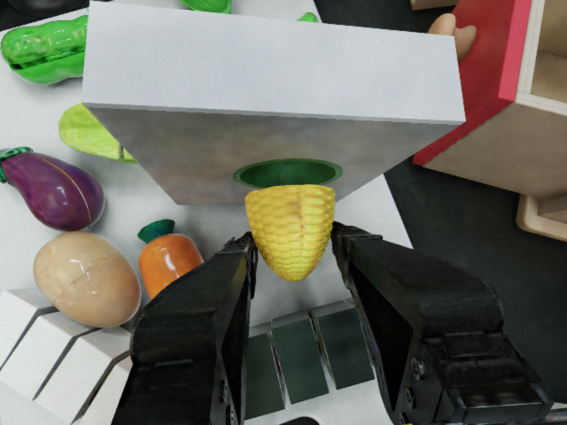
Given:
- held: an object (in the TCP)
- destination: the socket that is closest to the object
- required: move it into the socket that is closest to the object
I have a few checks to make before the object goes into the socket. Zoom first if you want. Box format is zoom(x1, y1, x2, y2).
zoom(190, 140, 370, 320)
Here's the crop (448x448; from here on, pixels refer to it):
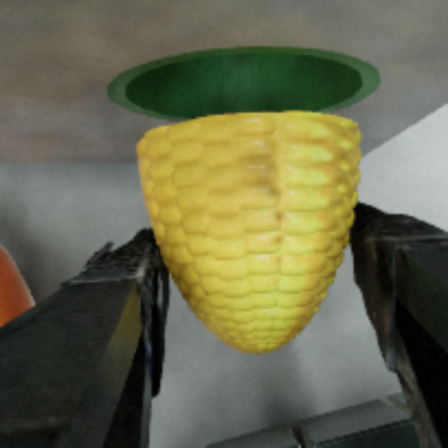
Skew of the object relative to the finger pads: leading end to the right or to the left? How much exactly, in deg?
right, 2°
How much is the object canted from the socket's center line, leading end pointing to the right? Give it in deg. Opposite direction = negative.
-1
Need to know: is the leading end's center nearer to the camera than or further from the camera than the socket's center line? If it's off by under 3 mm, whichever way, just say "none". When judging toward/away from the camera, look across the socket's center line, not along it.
further
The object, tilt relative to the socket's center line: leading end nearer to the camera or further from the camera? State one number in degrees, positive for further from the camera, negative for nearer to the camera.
0
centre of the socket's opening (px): (243, 91)
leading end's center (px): (248, 138)
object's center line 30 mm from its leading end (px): (257, 305)
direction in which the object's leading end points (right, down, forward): [-0.05, -0.98, 0.17]
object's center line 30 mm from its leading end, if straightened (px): (254, 305)
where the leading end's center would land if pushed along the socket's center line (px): (247, 99)
